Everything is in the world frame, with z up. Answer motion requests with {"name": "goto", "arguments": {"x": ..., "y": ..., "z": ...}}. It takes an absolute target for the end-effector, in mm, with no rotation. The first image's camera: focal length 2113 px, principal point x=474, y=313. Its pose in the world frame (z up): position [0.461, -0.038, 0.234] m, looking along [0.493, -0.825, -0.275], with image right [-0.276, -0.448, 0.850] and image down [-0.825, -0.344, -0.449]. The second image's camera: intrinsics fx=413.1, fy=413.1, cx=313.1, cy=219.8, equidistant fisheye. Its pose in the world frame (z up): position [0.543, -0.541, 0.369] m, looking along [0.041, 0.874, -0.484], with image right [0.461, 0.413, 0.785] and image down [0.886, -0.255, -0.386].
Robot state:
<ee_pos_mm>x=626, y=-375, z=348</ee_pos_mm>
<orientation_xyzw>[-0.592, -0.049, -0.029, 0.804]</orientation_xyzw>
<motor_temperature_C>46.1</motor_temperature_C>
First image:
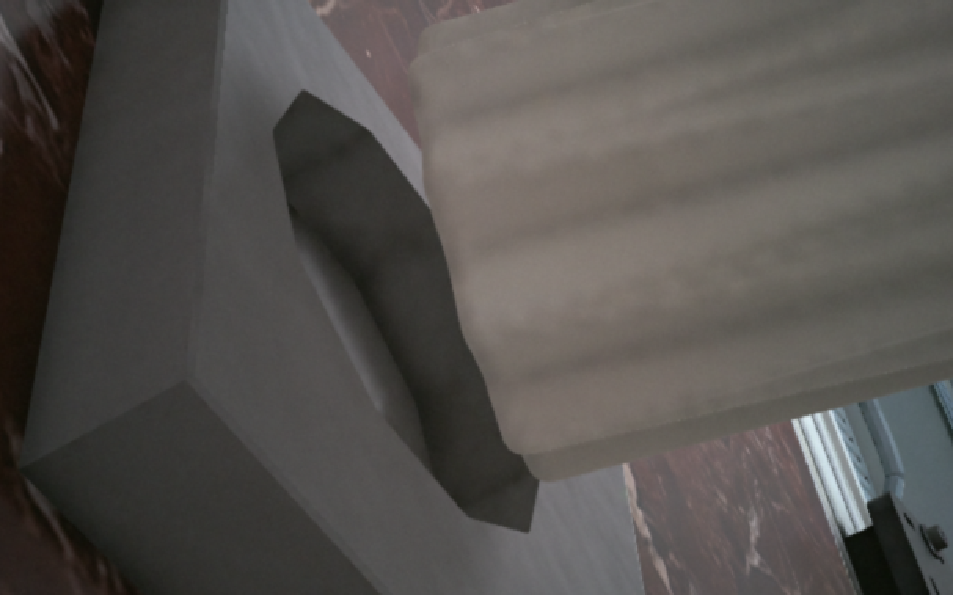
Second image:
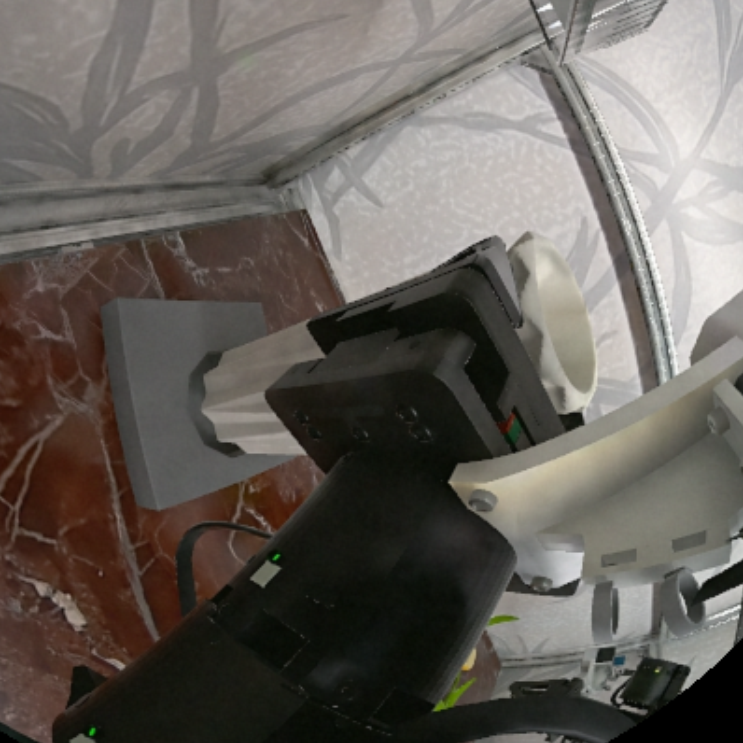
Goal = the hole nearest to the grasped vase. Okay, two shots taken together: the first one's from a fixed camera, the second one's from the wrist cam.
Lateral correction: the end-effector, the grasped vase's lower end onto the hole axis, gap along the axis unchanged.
{"name": "goto", "arguments": {"x": 624, "y": -378, "z": 348}}

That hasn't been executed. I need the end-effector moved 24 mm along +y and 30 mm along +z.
{"name": "goto", "arguments": {"x": 626, "y": -351, "z": 378}}
